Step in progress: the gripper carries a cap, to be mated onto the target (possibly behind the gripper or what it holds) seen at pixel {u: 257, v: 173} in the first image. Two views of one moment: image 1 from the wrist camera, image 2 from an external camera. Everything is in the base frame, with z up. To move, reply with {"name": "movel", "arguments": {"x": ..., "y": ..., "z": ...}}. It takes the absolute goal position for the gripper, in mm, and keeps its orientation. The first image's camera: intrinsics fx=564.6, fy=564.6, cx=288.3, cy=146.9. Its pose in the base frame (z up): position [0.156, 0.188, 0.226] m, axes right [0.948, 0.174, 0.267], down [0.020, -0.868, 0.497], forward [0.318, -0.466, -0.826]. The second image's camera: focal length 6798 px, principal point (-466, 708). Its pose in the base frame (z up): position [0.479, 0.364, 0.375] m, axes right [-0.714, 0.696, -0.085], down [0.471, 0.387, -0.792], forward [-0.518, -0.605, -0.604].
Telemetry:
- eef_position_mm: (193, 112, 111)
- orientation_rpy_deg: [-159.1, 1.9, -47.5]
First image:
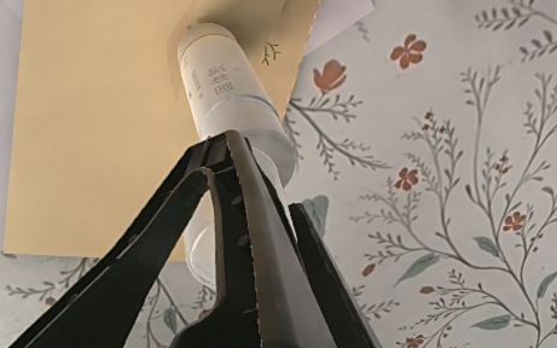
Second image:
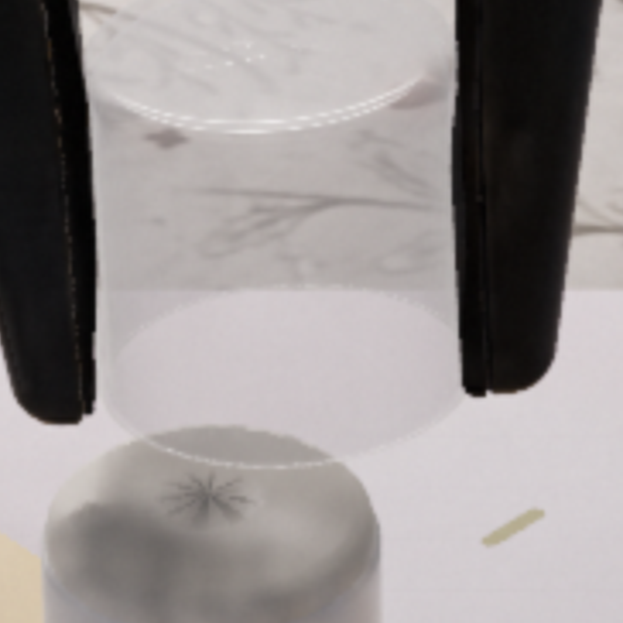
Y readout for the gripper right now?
112 mm
